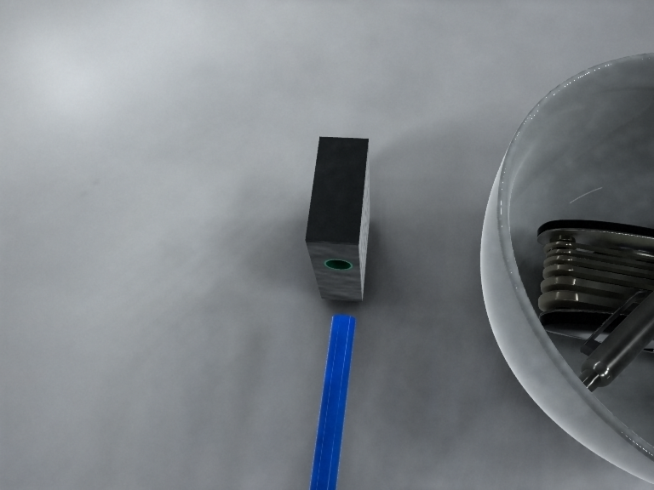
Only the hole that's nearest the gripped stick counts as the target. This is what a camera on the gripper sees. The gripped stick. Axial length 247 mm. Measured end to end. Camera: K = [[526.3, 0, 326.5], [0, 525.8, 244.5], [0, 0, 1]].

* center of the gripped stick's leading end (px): x=344, y=318
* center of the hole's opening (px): x=338, y=264
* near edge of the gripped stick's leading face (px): x=344, y=314
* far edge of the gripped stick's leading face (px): x=343, y=321
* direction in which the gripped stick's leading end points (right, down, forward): [0.13, -0.91, 0.40]
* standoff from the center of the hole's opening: 20.8 mm
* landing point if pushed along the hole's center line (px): x=349, y=262
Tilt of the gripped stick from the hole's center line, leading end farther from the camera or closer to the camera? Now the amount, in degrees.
closer, 0.4 deg
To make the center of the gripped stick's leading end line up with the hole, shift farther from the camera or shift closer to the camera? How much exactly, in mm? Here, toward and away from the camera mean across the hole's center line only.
farther, 3.5 mm
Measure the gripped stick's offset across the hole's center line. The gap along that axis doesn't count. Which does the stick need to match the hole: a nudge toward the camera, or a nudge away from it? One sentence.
It needs a nudge away from the camera.
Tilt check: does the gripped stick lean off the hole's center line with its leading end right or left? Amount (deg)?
right, 1.0 deg
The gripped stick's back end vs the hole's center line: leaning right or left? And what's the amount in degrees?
left, 1.0 deg
